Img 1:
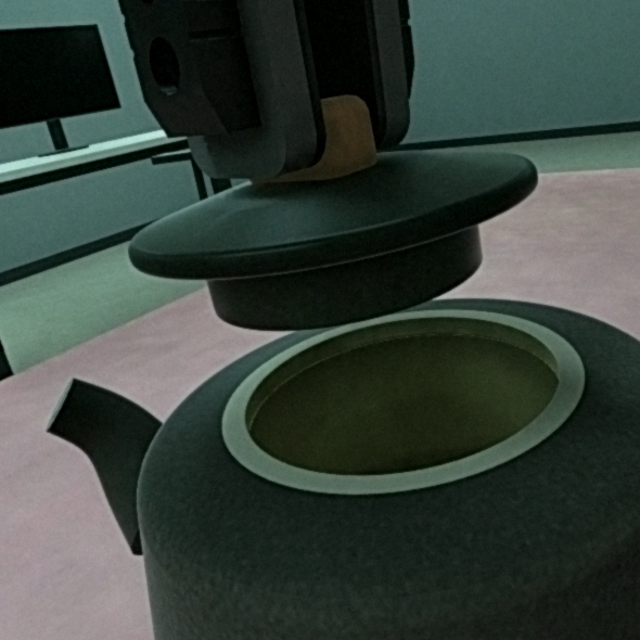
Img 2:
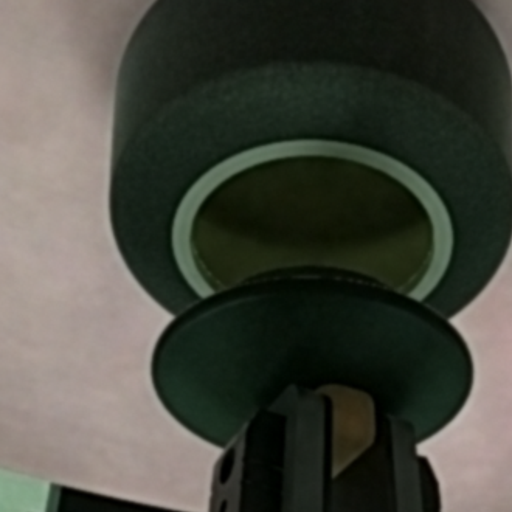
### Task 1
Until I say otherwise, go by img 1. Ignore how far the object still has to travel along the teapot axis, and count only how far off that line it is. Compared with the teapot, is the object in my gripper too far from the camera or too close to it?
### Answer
It's too far from the camera.
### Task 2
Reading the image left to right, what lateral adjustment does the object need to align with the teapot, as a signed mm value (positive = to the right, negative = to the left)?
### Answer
+4.8 mm
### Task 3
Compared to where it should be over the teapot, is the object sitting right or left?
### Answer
left
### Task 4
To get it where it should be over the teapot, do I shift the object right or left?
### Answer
right
